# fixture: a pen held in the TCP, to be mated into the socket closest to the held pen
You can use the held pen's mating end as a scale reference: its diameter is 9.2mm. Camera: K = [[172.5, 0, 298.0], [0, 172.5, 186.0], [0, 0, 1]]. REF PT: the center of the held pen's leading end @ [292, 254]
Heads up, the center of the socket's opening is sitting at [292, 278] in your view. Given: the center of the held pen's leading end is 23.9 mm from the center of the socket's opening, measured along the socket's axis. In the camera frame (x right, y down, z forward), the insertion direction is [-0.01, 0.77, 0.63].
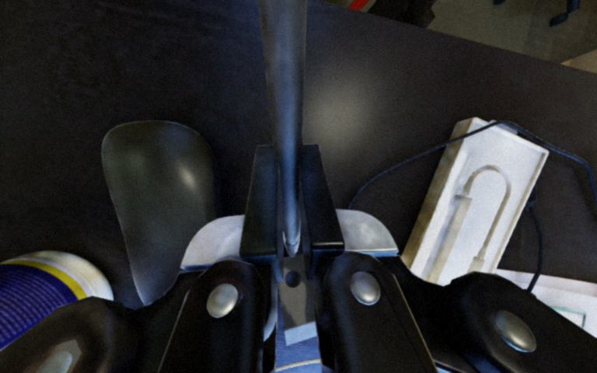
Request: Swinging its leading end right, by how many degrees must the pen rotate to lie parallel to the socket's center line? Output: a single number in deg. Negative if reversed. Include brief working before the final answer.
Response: Leading end at [292, 254]
50 mm back along its center line: [290, 200]
If it were straight, that would be at [291, 194]
The difference has a component of 1.1 px left
At about 2.33 px/mm, that's 1.1 / 2.33 = 0.5 mm
Its rear end leans asin(0.5 / 50) = 1° that way, so its leading end points right
=> -1
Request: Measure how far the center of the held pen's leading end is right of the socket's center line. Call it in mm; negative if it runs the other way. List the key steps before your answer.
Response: Leading end at [292, 254], socket at [292, 278]
Gap along the axis ≈ 23.9 mm
Pushed straight in, it lands at [292, 271]
Its miss has a component of 0.3 px left
Scale that way ≈ 1.43 px/mm
Offset = 0.3 / 1.43 = 0.2 mm
=> -0.2
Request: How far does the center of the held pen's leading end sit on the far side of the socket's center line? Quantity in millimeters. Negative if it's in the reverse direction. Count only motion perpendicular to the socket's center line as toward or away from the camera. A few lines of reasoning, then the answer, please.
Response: Leading end at [292, 254], socket at [292, 278]
Gap along the axis ≈ 23.9 mm
Pushed straight in, it lands at [292, 271]
Its miss has a component of 7.0 px away from the camera
Scale that way ≈ 1.47 px/mm
Offset = 7.0 / 1.47 = 4.8 mm
=> 4.8
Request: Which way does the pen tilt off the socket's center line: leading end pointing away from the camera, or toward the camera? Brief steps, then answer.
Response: Leading end at [292, 254]
50 mm back along its center line: [290, 200]
If it were straight, that would be at [291, 194]
The difference has a component of 6.3 px toward the camera
At about 1.58 px/mm, that's 6.3 / 1.58 = 4.0 mm
Its rear end leans asin(4.0 / 50) = 5° that way, so its leading end points away from the camera
=> Away
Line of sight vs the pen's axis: 25°
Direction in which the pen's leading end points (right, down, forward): [-0.01, 0.72, 0.69]
